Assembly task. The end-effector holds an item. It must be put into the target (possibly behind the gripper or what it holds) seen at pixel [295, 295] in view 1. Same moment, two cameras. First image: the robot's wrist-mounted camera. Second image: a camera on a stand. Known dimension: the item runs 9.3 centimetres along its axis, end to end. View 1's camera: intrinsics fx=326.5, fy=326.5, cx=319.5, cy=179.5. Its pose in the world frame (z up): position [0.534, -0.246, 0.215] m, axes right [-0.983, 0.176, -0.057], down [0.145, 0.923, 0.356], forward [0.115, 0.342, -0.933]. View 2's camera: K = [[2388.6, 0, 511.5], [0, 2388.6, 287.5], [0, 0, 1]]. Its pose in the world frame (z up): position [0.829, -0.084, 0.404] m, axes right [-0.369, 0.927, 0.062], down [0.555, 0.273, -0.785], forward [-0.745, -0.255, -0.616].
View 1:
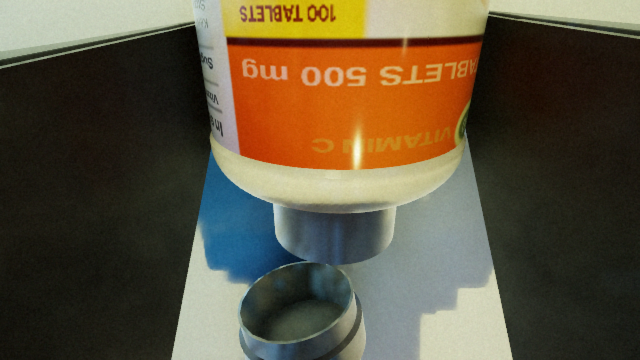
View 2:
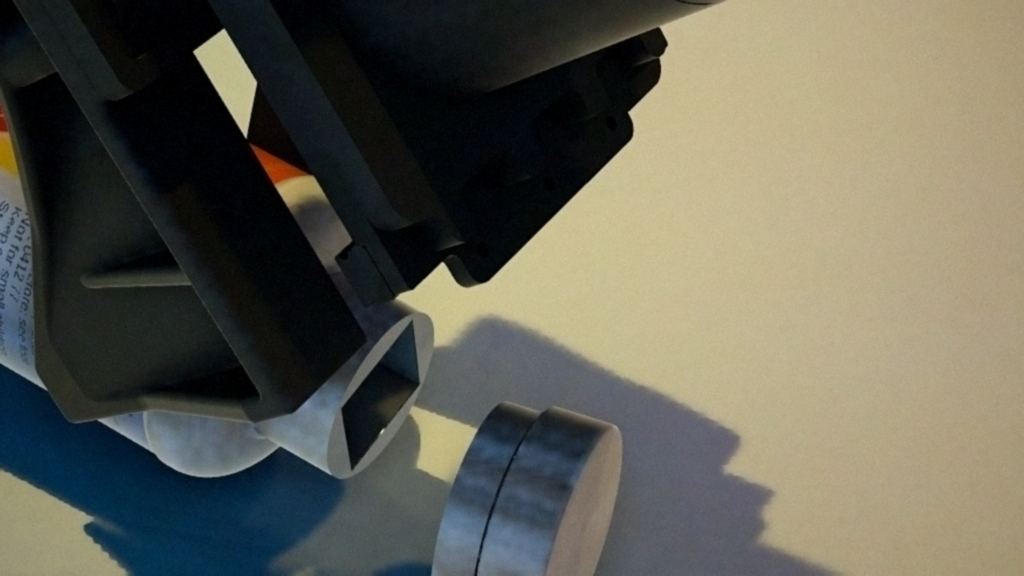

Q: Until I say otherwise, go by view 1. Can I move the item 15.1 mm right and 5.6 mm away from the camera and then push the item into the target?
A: No. That move goes the wrong way. Swing the item's rear end 9° left and 7° away from the camera, pivoting on its leading end. Move the item 15.1 mm left and 5.6 mm away from the camera. Then push it straight in.
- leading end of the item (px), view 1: (333, 225)
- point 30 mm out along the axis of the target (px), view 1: (274, 210)
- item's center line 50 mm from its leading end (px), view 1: (338, 23)
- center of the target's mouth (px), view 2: (475, 507)
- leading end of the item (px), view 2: (381, 396)
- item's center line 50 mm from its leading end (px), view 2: (151, 268)
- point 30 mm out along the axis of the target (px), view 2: (310, 453)
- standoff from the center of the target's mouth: 24.2 mm
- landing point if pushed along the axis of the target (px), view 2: (512, 437)
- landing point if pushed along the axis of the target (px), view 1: (346, 296)

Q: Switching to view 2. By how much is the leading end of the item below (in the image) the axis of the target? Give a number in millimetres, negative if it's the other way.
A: -12.9

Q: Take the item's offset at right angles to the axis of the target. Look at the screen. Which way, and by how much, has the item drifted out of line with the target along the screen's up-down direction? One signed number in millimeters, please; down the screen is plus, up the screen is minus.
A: -12.9 mm

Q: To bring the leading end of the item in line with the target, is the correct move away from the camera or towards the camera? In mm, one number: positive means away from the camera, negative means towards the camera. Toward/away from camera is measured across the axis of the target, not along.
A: -9.7
